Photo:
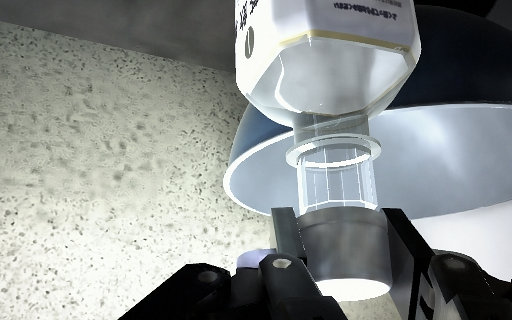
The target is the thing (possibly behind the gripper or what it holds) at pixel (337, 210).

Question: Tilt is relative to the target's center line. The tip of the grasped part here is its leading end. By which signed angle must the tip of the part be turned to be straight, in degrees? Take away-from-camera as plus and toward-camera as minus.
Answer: -9°
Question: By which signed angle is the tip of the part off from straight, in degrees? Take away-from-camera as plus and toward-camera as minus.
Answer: +9°
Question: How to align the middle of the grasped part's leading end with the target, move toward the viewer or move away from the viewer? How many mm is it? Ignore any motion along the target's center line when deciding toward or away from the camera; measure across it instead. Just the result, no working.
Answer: 3.4 mm away
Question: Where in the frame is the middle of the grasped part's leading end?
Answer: (337, 224)
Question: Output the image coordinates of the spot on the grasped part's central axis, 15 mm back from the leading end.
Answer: (341, 269)
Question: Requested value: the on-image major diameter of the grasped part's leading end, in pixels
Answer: 98
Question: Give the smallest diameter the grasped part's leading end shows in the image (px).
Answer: 35
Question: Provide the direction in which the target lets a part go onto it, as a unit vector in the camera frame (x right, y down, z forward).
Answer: [-0.03, -0.94, 0.35]
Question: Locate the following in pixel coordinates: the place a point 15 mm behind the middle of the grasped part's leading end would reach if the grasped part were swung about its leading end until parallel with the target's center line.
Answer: (341, 271)
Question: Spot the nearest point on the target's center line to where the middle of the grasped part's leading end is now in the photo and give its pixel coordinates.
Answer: (339, 227)
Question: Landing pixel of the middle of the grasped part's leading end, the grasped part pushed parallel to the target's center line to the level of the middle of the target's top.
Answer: (336, 208)
